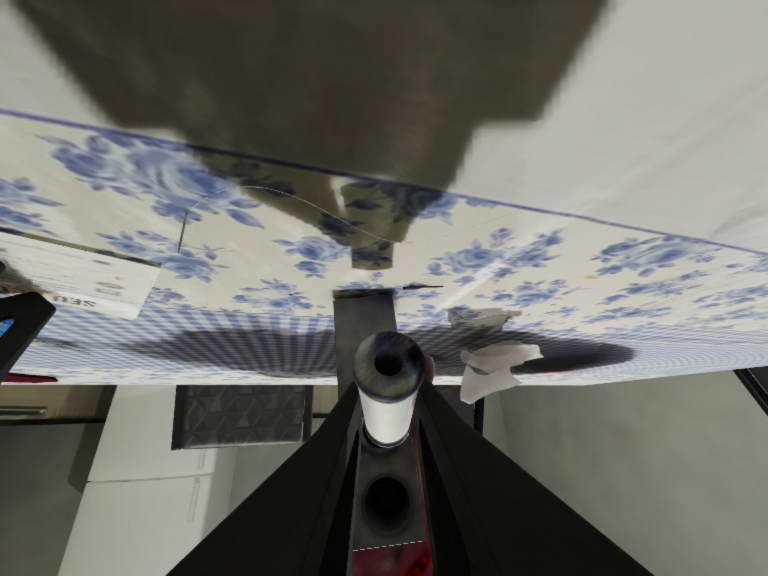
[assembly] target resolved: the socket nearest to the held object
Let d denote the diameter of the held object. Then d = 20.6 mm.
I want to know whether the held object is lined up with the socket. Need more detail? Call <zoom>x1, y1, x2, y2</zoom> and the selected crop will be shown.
<zoom>290, 330, 490, 530</zoom>
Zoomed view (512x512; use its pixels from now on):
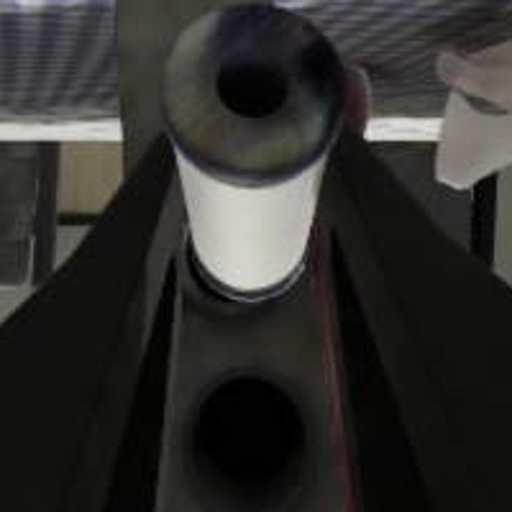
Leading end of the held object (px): x=249, y=233
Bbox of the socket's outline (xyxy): [176, 197, 282, 313]
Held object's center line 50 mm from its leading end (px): x=251, y=116
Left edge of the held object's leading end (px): x=188, y=233
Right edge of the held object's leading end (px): x=310, y=233
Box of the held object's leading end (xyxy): [188, 172, 310, 301]
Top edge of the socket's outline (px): x=229, y=196
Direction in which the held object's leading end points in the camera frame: [0.00, 0.63, 0.78]
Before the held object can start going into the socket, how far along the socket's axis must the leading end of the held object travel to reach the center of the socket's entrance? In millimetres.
Hard to tell when looking along the axis: roughly 20 to 38 mm. A look from the side would settle it.
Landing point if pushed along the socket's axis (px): x=252, y=229
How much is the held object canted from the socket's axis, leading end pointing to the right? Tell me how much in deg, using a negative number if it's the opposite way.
-1
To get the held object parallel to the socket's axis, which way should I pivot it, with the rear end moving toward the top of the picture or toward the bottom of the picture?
Down
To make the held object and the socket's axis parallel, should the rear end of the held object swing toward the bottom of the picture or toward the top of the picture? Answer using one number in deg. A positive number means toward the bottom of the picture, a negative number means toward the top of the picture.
16
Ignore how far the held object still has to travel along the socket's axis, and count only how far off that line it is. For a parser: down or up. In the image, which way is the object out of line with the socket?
up
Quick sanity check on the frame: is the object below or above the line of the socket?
Above
